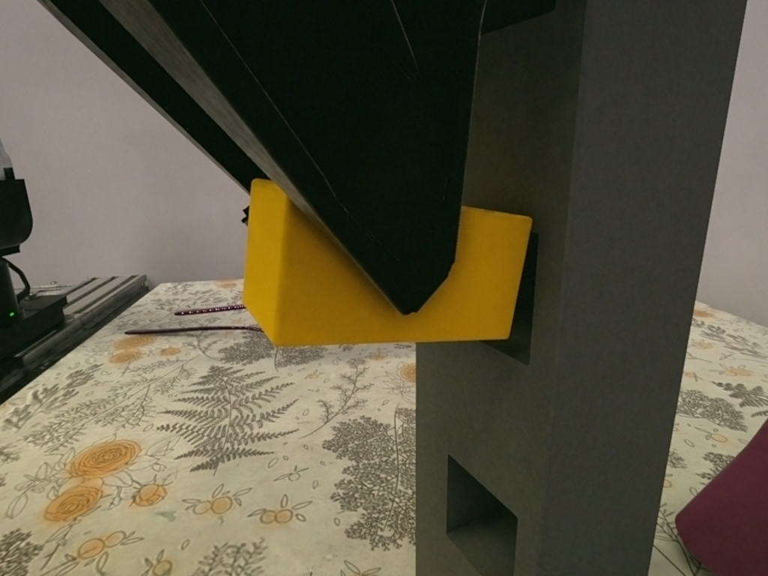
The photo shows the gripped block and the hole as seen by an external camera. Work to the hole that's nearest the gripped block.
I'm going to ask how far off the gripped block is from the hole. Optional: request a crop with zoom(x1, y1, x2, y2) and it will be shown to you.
zoom(210, 50, 640, 480)
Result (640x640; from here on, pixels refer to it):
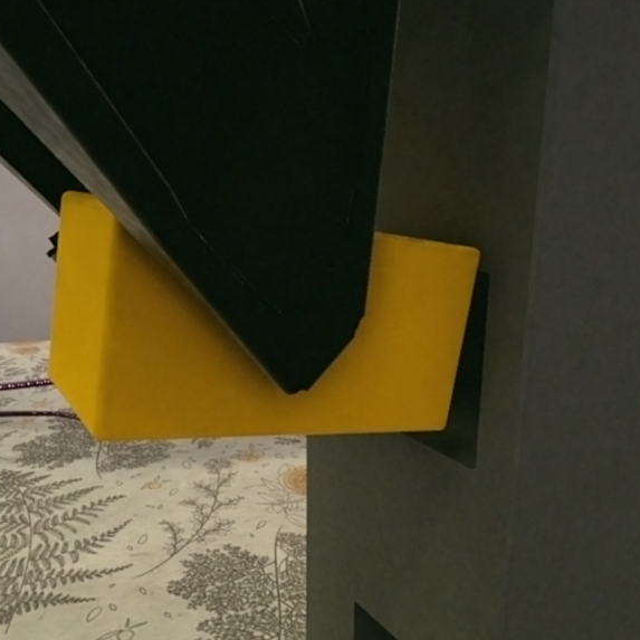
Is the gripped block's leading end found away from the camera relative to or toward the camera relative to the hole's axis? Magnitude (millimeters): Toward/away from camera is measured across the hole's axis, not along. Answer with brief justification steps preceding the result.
Leading end at (407, 323), hole at (414, 351)
Gap along the axis ≈ 3.8 mm
Pushed straight in, it lands at (426, 320)
Its miss has a component of 17.2 px toward the camera
Scale that way ≈ 4.18 px/mm
Offset = 17.2 / 4.18 = 4.1 mm
Answer: Toward, 4.1 mm
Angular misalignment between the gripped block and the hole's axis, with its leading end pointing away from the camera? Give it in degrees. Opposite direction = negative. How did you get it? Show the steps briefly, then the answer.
If it were straight, the gripped block would be seen about 52° from end-on
It's seen about 50° from end-on
Its rear end leans 52 - 50 = 2° toward the camera, so its leading end points away from the camera
Answer: 2
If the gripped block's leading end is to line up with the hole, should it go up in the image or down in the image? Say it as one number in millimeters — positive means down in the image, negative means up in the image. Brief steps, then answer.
Leading end at (407, 323), hole at (414, 351)
Gap along the axis ≈ 3.8 mm
Pushed straight in, it lands at (426, 320)
Its miss has a component of 28.8 px up in the image
Scale that way ≈ 6.44 px/mm
Offset = 28.8 / 6.44 = 4.5 mm
Answer: 4.5
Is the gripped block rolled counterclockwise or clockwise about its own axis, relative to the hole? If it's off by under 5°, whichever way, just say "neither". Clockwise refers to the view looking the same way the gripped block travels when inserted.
neither
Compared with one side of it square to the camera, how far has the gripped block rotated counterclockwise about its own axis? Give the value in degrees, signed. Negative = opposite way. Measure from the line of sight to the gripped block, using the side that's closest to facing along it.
-10
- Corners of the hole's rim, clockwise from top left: (362, 248), (489, 272), (475, 471), (358, 410)
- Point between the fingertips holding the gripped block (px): (309, 280)
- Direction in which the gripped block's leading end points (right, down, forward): [0.88, 0.02, 0.48]
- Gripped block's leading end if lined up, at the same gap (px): (395, 355)
